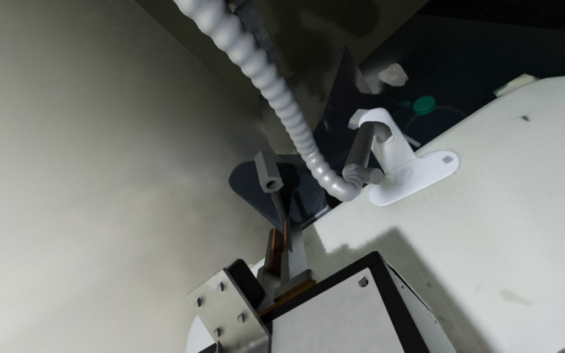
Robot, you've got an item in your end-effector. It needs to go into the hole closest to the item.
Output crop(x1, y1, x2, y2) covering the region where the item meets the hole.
crop(210, 140, 310, 240)
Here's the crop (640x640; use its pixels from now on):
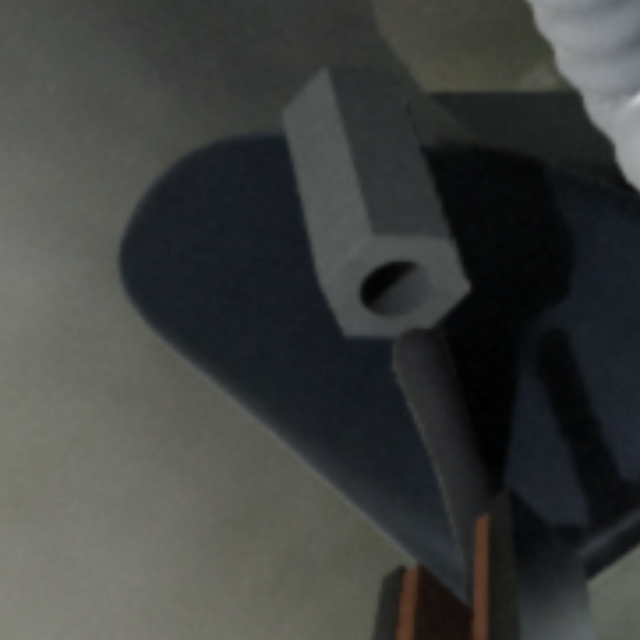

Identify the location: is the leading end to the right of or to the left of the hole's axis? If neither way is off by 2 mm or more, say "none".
none

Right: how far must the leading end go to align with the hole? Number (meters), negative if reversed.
-0.0002

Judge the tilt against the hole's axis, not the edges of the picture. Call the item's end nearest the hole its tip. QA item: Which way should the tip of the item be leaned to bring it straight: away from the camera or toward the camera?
The tip should be leaned 7° away from the camera.

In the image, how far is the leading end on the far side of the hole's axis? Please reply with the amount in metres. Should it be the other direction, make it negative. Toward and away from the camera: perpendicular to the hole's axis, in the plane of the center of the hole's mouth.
-0.0001

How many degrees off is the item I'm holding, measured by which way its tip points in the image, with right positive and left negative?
-4°

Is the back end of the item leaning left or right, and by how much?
Right, 4°

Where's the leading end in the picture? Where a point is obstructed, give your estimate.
(411, 336)

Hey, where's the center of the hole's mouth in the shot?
(397, 289)

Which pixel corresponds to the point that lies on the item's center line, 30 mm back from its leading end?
(466, 483)

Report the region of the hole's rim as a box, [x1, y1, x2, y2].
[359, 260, 433, 316]

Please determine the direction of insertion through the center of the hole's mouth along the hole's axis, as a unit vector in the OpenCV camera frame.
[-0.22, -0.64, 0.74]

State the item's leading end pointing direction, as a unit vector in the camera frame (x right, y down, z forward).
[-0.30, -0.70, 0.64]

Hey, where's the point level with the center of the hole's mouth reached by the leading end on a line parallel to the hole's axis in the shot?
(398, 288)

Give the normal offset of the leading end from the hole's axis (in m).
0.0002 m
